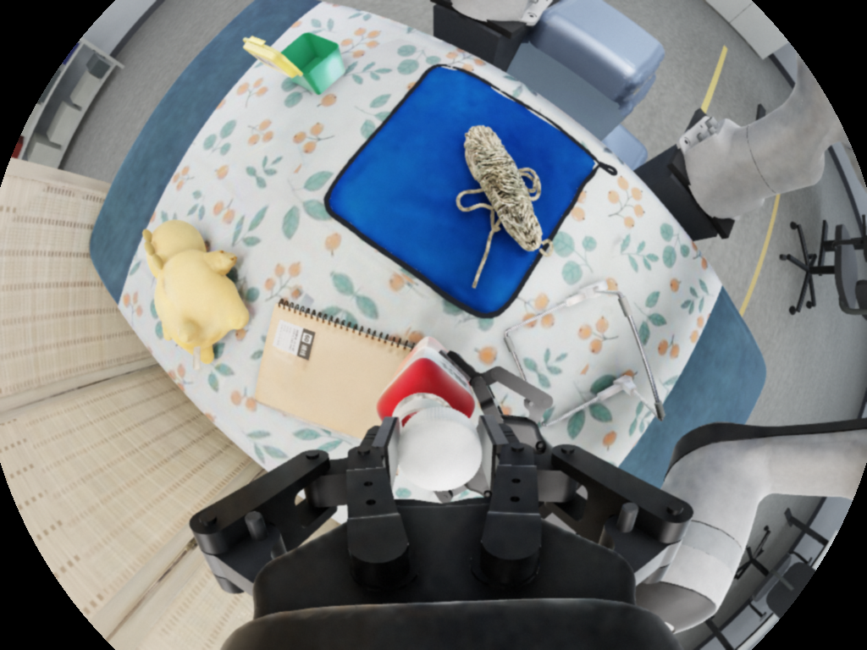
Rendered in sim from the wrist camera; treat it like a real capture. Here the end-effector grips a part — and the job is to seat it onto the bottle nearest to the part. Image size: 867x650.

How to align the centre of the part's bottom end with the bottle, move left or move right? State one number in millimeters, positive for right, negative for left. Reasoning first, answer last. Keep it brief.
Leading end at (439, 442), bottle at (422, 434)
Gap along the axis ≈ 17.6 mm
Pushed straight on, it lands at (439, 429)
Its miss has a component of 16.5 px right
Scale that way ≈ 1.76 px/mm
Offset = 16.5 / 1.76 = 9.4 mm
Final answer: -9.4
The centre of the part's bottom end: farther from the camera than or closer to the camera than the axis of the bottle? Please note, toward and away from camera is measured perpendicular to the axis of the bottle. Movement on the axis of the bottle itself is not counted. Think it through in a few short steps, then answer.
Leading end at (439, 442), bottle at (422, 434)
Gap along the axis ≈ 17.6 mm
Pushed straight on, it lands at (439, 429)
Its miss has a component of 6.0 px closer to the camera
Scale that way ≈ 1.57 px/mm
Offset = 6.0 / 1.57 = 3.8 mm
Final answer: Closer
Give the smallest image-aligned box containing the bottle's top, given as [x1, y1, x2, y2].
[393, 408, 451, 459]
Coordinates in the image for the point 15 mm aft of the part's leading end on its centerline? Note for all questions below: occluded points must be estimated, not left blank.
(439, 456)
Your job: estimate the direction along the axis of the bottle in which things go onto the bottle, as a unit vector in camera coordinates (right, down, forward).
[0.01, -0.08, 1.00]
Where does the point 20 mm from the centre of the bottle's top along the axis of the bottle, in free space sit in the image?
(420, 450)
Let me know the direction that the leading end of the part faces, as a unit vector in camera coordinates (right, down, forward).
[0.01, -0.07, 1.00]
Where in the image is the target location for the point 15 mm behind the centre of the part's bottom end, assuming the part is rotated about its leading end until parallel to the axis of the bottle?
(439, 456)
